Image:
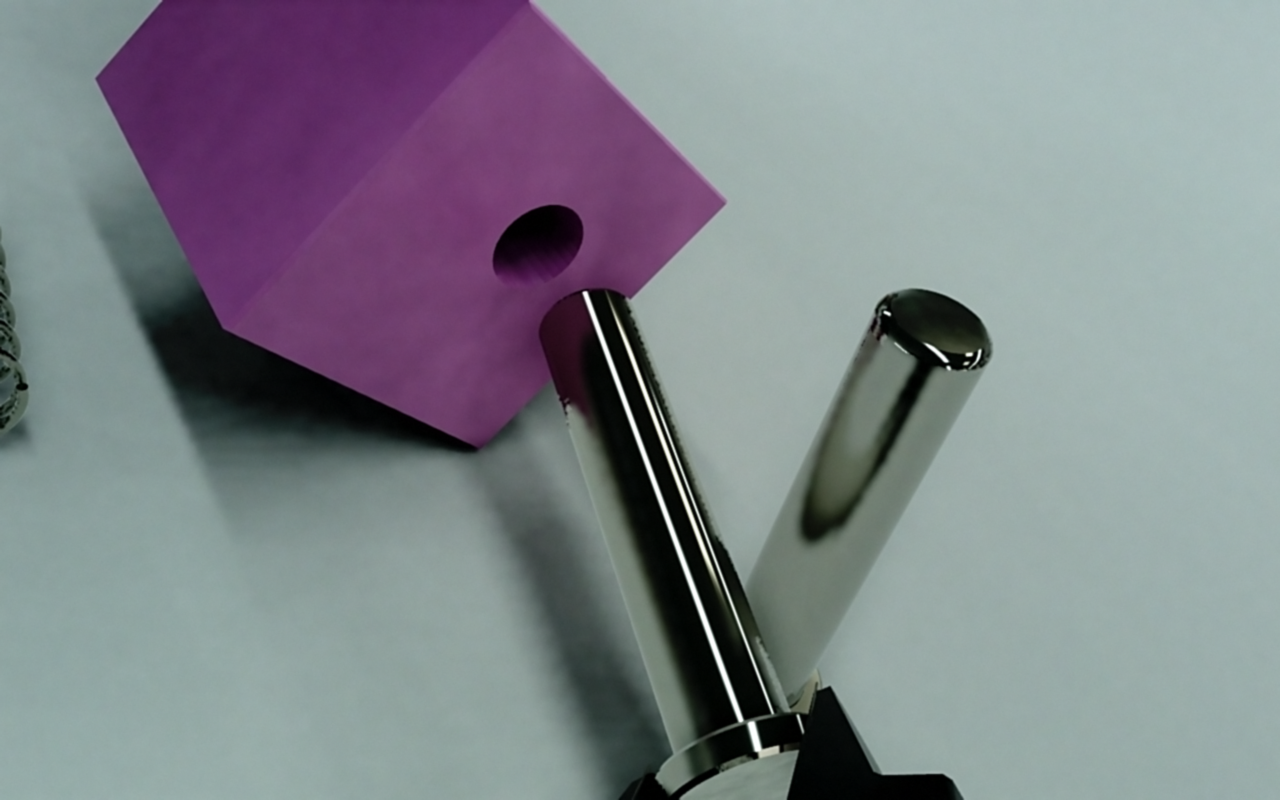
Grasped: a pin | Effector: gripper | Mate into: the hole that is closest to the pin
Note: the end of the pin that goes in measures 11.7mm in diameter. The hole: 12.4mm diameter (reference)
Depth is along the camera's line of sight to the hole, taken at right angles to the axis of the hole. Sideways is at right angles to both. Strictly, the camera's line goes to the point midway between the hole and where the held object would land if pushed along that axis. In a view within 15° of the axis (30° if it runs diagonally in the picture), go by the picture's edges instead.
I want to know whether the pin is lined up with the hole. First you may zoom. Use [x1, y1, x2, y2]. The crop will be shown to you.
[420, 40, 1060, 680]
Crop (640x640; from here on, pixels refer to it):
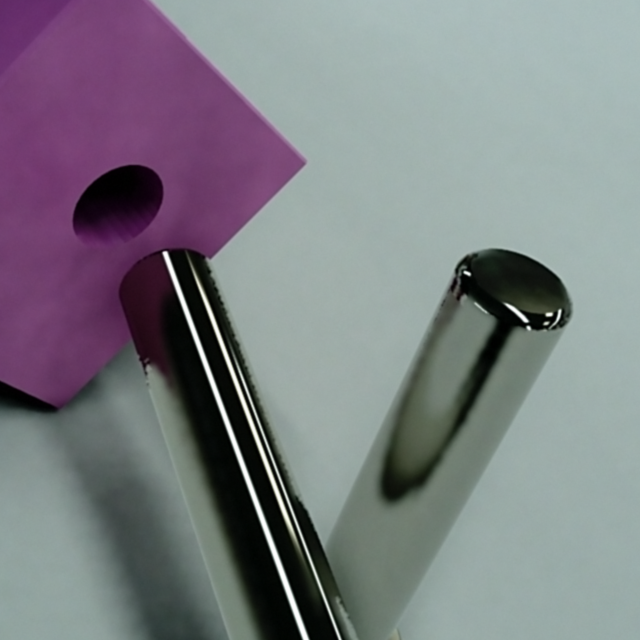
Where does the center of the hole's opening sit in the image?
[118, 207]
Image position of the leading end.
[164, 276]
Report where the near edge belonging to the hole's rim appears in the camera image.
[96, 179]
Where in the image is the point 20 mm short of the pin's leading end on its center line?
[212, 412]
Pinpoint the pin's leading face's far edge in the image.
[183, 301]
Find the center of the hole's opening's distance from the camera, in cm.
15.2 cm
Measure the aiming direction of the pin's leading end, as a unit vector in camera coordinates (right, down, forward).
[-0.29, -0.78, 0.56]
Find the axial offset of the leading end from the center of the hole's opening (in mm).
11.0
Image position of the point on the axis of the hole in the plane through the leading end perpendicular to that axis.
[162, 263]
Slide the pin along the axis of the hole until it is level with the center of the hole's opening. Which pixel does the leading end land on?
[121, 221]
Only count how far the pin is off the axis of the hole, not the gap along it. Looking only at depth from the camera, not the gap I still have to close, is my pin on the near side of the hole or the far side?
It's on the far side.
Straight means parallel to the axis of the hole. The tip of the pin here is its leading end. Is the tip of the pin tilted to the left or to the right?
The tip is tilted to the right.
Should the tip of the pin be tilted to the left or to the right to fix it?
The tip should be tilted to the left.
